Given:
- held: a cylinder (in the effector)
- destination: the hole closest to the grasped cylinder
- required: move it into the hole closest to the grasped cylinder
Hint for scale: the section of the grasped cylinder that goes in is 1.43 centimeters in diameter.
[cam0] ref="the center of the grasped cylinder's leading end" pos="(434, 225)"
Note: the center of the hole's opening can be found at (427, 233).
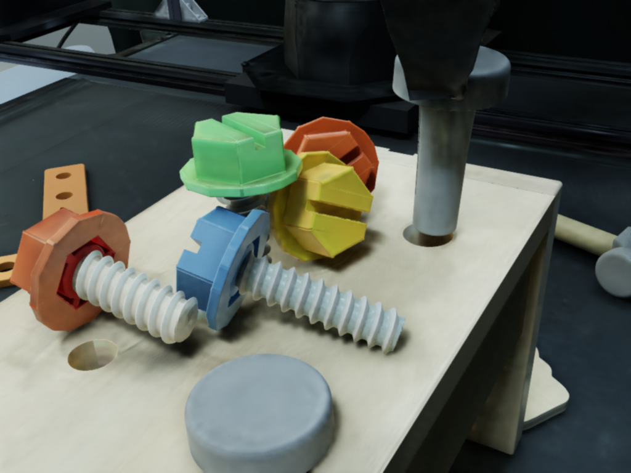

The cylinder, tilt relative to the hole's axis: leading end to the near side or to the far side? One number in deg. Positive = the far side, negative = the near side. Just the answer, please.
0
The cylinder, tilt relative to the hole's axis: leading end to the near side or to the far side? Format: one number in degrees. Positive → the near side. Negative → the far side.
0
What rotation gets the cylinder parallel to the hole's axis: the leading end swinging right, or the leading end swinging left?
right
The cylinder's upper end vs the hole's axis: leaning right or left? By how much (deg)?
right, 3°
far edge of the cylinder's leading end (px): (434, 214)
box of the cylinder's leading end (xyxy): [412, 214, 456, 236]
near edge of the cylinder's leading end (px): (433, 236)
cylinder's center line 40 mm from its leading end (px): (447, 107)
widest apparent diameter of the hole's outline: 50 px
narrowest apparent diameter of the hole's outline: 25 px
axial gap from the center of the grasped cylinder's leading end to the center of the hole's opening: 3.4 mm
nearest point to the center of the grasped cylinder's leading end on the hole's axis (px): (428, 224)
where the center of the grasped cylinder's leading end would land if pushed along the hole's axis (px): (433, 234)
